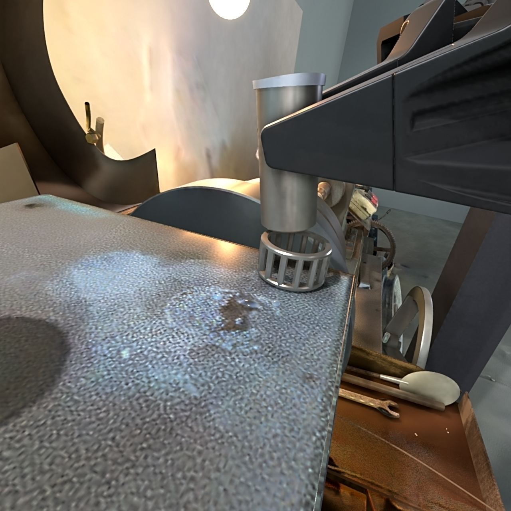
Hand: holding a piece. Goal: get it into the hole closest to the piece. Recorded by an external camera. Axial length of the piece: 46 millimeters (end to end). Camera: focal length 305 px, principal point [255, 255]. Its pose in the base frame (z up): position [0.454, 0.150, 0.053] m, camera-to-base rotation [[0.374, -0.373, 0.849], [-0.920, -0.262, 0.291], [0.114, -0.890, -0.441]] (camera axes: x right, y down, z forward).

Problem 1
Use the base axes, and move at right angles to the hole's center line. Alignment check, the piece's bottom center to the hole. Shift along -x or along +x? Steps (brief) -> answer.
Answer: Move right ≈ 3.9 mm, along [0.21, -0.98, 0.00]
Move farther from the camera ≈ -7.3 mm, along [0.98, 0.21, 0.00]
x: 3.9 × 0.21 + -7.3 × 0.98 = -6.3 mm
Final answer: -x
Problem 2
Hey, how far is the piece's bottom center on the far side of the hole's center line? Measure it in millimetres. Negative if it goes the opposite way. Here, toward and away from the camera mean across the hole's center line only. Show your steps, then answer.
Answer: Bottom at [288, 222], hole at [296, 240]
Gap along the axis ≈ 3.3 mm
Pushed straight in, it lands at [287, 231]
Its miss has a component of 7.6 px farther from the camera
Scale that way ≈ 1.03 px/mm
Offset = 7.6 / 1.03 = 7.4 mm
Final answer: 7.4
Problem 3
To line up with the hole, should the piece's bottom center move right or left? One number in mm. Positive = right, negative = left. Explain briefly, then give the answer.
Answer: Bottom at [288, 222], hole at [296, 240]
Gap along the axis ≈ 3.3 mm
Pushed straight in, it lands at [287, 231]
Its miss has a component of 11.1 px left
Scale that way ≈ 2.83 px/mm
Offset = 11.1 / 2.83 = 3.9 mm
Final answer: 3.9
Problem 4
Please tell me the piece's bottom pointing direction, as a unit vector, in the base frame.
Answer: [0.07, -0.15, -0.99]
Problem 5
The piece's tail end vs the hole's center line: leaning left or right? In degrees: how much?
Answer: Left, 9°
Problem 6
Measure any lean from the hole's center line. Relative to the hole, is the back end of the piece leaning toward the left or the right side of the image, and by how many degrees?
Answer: Toward the left side, 9 degrees
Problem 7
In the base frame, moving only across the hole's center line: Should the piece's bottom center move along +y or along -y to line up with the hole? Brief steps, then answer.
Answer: Move right ≈ 3.9 mm, along [0.21, -0.98, 0.00]
Move farther from the camera ≈ -7.3 mm, along [0.98, 0.21, 0.00]
y: 3.9 × -0.98 + -7.3 × 0.21 = -5.4 mm
Final answer: -y
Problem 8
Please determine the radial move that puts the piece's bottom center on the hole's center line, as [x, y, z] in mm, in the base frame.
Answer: [-6.3, -5.4, 0.0]
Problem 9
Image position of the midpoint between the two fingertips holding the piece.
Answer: [261, 147]
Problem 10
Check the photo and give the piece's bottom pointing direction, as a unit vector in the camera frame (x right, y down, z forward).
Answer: [0.05, 0.89, 0.45]
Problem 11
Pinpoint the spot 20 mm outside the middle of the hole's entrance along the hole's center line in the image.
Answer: [307, 182]
